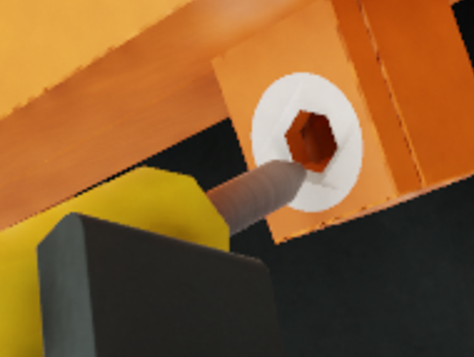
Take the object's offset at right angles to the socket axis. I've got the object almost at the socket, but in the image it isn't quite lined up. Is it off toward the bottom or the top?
bottom
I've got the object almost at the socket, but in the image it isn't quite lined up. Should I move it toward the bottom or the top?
top
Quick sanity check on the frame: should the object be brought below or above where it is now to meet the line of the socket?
Above
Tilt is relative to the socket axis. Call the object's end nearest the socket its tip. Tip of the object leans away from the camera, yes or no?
Yes
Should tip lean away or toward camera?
toward
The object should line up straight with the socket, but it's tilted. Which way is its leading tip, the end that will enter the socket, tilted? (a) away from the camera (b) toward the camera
a
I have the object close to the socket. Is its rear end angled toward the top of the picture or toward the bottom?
Bottom
